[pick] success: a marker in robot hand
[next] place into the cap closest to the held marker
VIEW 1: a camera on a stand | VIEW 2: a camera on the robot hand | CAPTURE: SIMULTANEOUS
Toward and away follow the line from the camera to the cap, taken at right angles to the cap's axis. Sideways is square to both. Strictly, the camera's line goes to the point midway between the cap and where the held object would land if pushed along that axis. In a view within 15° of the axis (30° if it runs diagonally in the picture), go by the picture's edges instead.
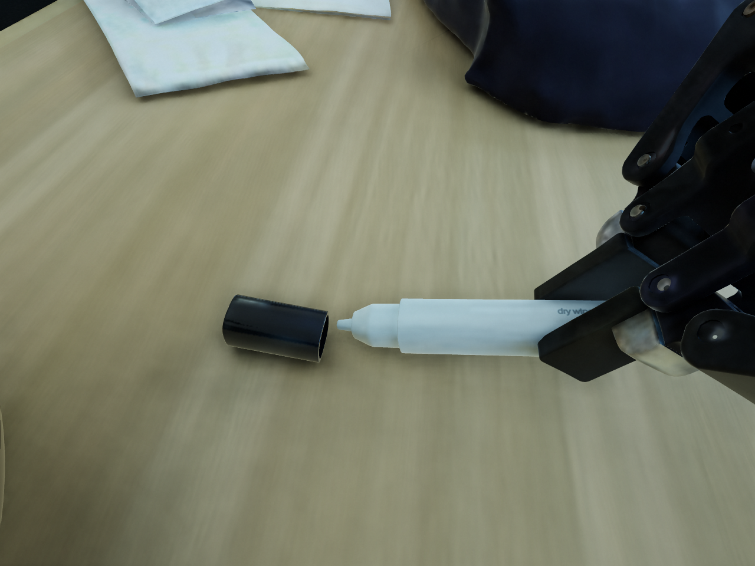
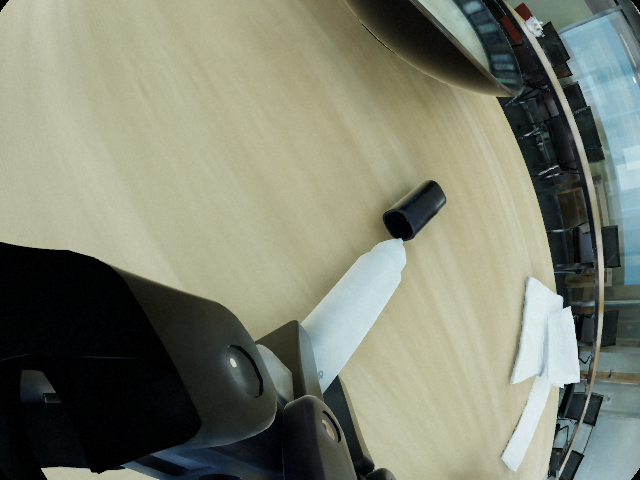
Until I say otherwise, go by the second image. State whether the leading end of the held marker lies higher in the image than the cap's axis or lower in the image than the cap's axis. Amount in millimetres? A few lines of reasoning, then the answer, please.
Leading end at [400, 240], cap at [398, 225]
Gap along the axis ≈ 3.5 mm
Pushed straight in, it lands at [404, 236]
Its miss has a component of 11.9 px toward the bottom of the picture
Scale that way ≈ 2.04 px/mm
Offset = 11.9 / 2.04 = 5.8 mm
Answer: Lower, 5.8 mm
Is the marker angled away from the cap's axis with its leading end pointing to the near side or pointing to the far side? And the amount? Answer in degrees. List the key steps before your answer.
If it were straight, the marker would be seen about 51° from end-on
It's seen about 37° from end-on
Its back end leans 51 - 37 = 14° to the near side, so its leading end points to the far side
Answer: Far side, 14°
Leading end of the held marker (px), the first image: [336, 324]
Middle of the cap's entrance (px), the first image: [323, 336]
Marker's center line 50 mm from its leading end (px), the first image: [470, 327]
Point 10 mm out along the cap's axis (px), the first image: [350, 341]
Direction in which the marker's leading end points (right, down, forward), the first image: [-0.97, 0.00, 0.23]
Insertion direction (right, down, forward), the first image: [-0.98, -0.18, 0.03]
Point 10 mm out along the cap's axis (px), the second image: [386, 236]
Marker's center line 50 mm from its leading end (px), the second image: [349, 309]
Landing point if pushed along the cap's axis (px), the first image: [327, 323]
